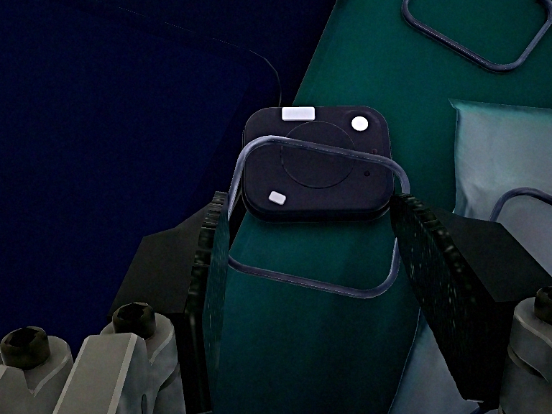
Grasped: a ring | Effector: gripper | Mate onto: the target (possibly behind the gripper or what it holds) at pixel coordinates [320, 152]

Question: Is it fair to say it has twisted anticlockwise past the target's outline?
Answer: No
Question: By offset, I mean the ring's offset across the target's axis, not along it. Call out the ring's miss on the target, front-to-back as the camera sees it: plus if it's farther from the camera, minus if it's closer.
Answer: -21.5 mm
